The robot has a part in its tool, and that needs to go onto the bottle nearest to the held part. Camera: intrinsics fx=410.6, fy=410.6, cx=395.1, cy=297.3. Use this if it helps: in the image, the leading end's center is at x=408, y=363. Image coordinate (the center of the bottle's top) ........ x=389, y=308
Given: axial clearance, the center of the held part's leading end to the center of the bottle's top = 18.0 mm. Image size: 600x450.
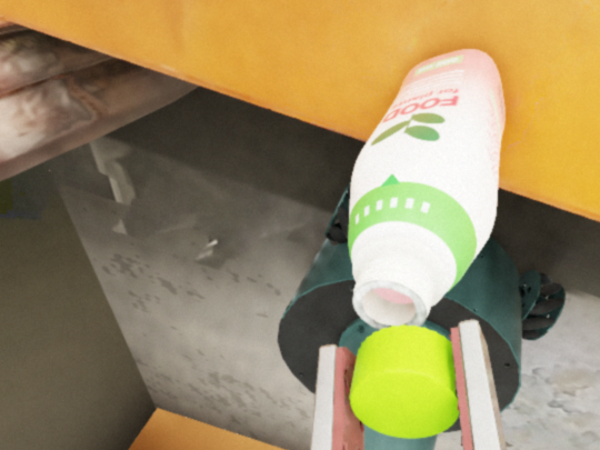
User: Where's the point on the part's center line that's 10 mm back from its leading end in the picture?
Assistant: x=406, y=389

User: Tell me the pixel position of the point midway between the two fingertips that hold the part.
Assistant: x=403, y=347

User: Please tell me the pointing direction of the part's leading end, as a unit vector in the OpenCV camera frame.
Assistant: [0.10, -0.63, 0.77]

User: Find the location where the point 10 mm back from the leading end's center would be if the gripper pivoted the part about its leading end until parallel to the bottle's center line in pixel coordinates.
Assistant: x=401, y=391

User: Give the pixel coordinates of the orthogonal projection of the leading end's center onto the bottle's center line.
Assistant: x=375, y=351

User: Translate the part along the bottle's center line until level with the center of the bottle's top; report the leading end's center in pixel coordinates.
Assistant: x=419, y=319

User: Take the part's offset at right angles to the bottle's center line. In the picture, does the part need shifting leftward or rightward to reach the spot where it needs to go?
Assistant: It needs shifting leftward.

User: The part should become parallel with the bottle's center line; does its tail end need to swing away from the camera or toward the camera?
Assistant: away

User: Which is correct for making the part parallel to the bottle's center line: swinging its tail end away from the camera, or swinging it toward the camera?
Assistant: away

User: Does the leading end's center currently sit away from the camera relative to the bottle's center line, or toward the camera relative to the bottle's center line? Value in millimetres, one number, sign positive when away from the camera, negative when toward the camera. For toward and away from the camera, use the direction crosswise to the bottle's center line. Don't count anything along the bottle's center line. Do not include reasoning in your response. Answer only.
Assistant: 1.0

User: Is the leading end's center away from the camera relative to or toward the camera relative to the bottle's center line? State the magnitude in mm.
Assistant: away, 1.0 mm

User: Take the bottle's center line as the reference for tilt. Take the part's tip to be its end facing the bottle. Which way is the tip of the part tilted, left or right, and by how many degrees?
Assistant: Left, 6 degrees

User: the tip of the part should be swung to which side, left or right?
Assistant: right

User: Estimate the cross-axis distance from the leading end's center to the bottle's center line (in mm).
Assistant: 10.7 mm
